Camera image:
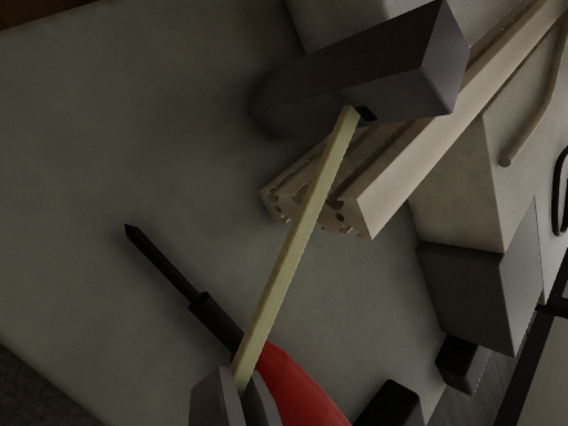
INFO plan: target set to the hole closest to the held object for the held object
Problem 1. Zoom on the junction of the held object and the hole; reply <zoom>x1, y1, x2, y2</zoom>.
<zoom>280, 70, 400, 190</zoom>
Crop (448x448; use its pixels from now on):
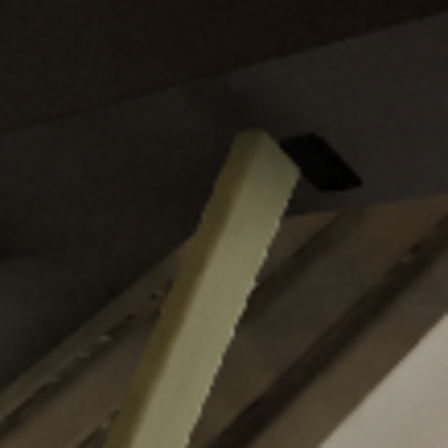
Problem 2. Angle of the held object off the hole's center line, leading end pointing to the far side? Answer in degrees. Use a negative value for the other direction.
-1.2
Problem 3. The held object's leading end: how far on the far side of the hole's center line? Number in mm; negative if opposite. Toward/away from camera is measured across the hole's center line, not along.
-4
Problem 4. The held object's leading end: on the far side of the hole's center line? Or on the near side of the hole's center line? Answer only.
near side
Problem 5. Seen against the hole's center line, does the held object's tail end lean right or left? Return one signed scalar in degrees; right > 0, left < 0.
-2.8
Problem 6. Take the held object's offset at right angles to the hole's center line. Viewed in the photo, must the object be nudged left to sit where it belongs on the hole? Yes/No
No
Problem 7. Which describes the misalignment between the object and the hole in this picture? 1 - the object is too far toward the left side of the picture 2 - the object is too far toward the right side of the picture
1
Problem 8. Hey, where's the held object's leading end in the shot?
(270, 149)
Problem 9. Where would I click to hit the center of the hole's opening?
(319, 164)
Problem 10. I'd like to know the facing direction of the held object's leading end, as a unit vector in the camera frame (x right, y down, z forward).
[0.40, -0.90, 0.16]
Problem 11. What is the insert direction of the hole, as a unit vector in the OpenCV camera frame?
[0.35, -0.92, 0.18]
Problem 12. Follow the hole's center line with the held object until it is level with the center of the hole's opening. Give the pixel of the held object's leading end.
(278, 127)
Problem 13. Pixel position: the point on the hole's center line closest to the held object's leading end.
(311, 185)
